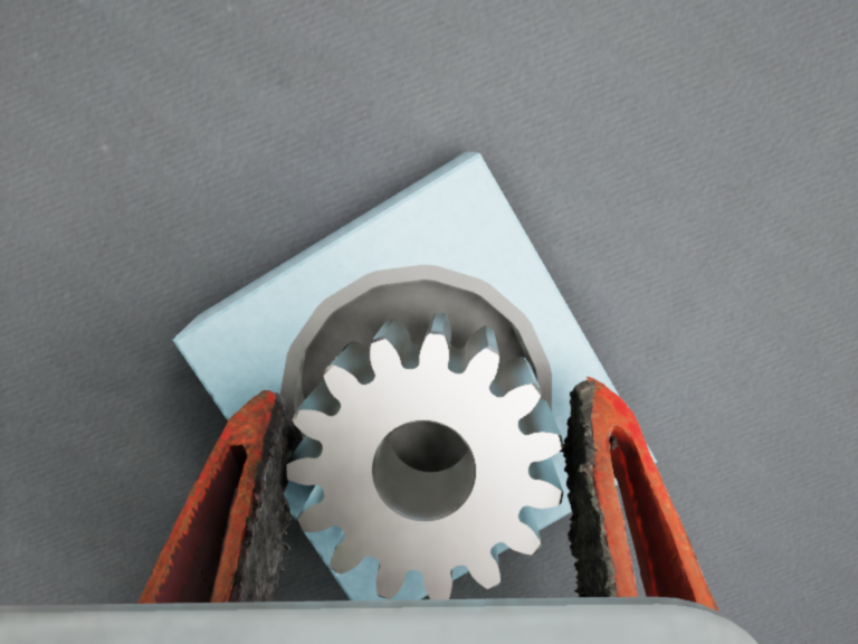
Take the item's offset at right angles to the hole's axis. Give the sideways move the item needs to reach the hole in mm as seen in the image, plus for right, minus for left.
-1 mm
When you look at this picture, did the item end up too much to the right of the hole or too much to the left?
right
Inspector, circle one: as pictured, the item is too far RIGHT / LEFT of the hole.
Right
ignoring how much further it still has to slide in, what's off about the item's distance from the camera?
it's too far
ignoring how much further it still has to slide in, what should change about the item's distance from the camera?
make it closer
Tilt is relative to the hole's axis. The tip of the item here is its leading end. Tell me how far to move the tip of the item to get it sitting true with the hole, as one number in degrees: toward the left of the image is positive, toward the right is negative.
5°
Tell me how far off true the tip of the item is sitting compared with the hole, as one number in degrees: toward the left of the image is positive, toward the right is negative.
-5°
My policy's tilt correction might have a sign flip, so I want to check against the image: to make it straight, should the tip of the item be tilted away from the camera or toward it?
The tip should be tilted toward the camera.
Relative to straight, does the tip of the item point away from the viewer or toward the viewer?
away
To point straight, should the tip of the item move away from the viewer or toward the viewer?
toward
